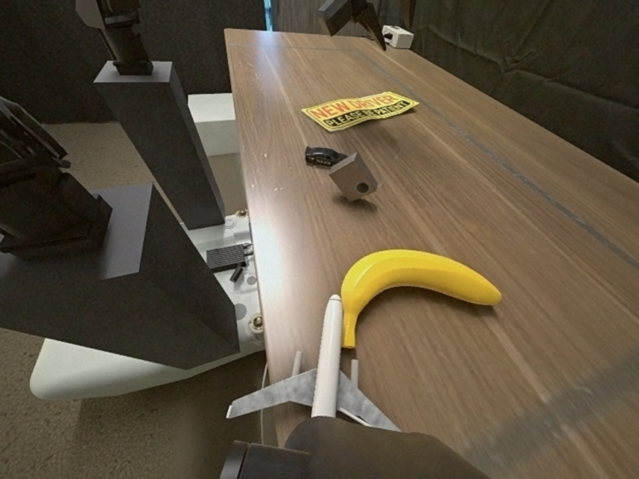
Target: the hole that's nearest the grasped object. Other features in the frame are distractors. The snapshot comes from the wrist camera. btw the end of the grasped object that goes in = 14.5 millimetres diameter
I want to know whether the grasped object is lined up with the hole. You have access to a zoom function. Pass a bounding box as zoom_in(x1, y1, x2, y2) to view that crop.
zoom_in(210, 140, 450, 380)
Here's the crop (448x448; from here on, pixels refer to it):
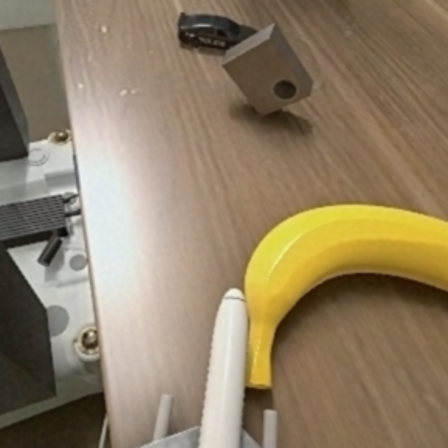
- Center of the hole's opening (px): [284, 90]
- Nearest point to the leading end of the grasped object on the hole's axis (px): [227, 285]

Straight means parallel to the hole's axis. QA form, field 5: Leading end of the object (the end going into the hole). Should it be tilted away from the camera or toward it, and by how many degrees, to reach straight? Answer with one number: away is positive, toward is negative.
3°

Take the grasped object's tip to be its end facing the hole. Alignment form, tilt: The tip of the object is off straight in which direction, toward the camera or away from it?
The tip is off straight by 3° toward the camera.

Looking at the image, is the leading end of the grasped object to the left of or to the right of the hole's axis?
Right

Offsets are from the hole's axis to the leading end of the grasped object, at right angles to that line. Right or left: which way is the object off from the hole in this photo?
It's off to the right.

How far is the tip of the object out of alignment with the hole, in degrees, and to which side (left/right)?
10 degrees, left

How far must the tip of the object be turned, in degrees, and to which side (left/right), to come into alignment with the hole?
10 degrees, right
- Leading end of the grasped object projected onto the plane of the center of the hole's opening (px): [290, 91]
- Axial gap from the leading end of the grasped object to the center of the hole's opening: 151 mm
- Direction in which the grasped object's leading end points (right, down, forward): [0.14, -0.82, 0.55]
